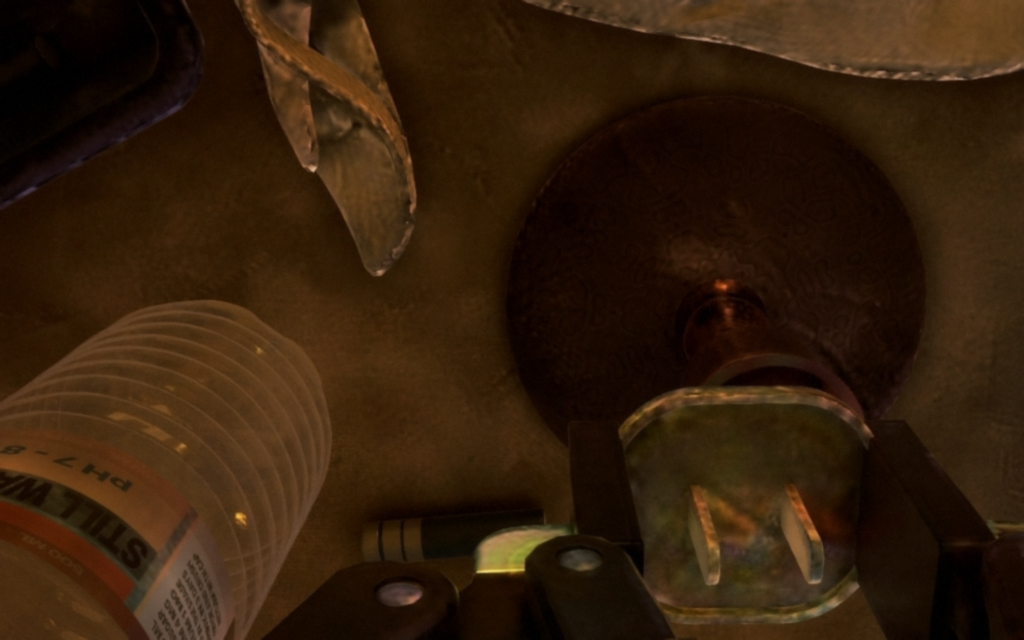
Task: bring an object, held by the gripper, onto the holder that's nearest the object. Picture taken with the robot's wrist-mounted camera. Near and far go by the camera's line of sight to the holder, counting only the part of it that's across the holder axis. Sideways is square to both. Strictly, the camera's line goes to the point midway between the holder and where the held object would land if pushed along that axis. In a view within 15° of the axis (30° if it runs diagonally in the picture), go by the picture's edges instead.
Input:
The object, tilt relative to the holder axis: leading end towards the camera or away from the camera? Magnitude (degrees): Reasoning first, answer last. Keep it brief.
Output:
If it were straight, the object would be seen about 24° from end-on
It's seen about 27° from end-on
Its rear end leans 27 - 24 = 3° away from the camera, so its leading end points towards the camera
Answer: Towards, 3 degrees
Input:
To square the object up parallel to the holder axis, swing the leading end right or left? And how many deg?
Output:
Right, 1 degree
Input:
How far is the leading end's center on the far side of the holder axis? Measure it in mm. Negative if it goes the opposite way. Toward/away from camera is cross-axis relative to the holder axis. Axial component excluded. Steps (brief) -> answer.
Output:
Leading end at (738, 501), holder at (773, 443)
Gap along the axis ≈ 28.0 mm
Pushed straight on, it lands at (715, 431)
Its miss has a component of 31.3 px towards the camera
Scale that way ≈ 5.91 px/mm
Offset = 31.3 / 5.91 = 5.3 mm
Answer: -5.3
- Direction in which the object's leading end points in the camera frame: [0.00, -0.30, 0.96]
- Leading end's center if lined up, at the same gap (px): (805, 515)
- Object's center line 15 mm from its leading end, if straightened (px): (754, 548)
